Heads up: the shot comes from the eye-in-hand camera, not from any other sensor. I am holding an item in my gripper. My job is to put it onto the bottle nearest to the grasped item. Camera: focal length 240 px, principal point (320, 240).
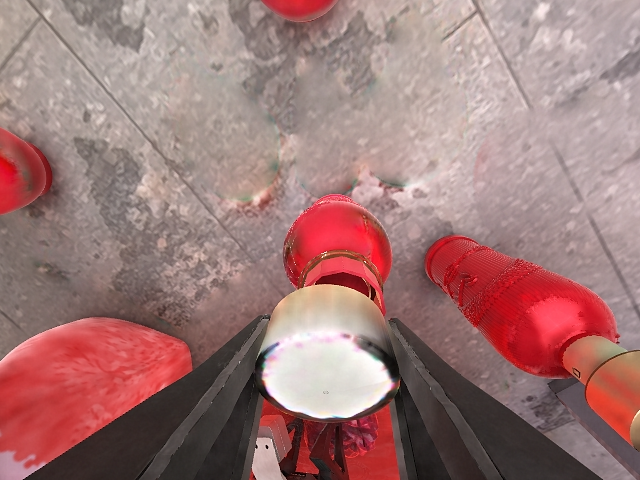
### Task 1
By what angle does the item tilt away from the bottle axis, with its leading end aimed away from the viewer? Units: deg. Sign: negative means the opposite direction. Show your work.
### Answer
If it were straight, the item would be seen about 35° from end-on
It's seen about 48° from end-on
Its tail end leans 48 - 35 = 13° away from the viewer, so its leading end points toward the viewer
Final answer: -13
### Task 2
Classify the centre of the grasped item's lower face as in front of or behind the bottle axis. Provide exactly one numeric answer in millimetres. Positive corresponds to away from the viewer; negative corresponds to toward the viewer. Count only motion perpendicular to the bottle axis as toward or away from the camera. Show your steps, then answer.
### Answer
Leading end at (327, 329), bottle at (341, 310)
Gap along the axis ≈ 14.9 mm
Pushed straight on, it lands at (327, 309)
Its miss has a component of 1.1 px toward the viewer
Scale that way ≈ 1.96 px/mm
Offset = 1.1 / 1.96 = 0.6 mm
Final answer: -0.6
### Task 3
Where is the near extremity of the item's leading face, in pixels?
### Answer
(325, 283)
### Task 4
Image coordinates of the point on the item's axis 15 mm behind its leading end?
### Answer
(326, 363)
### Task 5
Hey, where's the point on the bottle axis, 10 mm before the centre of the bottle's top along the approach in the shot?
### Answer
(342, 323)
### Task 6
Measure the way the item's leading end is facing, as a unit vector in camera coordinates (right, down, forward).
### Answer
[0.05, -0.46, 0.89]
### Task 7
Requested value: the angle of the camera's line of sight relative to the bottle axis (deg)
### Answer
31°
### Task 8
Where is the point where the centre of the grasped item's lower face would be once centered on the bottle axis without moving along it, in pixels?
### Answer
(343, 330)
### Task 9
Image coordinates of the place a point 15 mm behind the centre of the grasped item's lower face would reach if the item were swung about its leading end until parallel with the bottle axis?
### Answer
(326, 355)
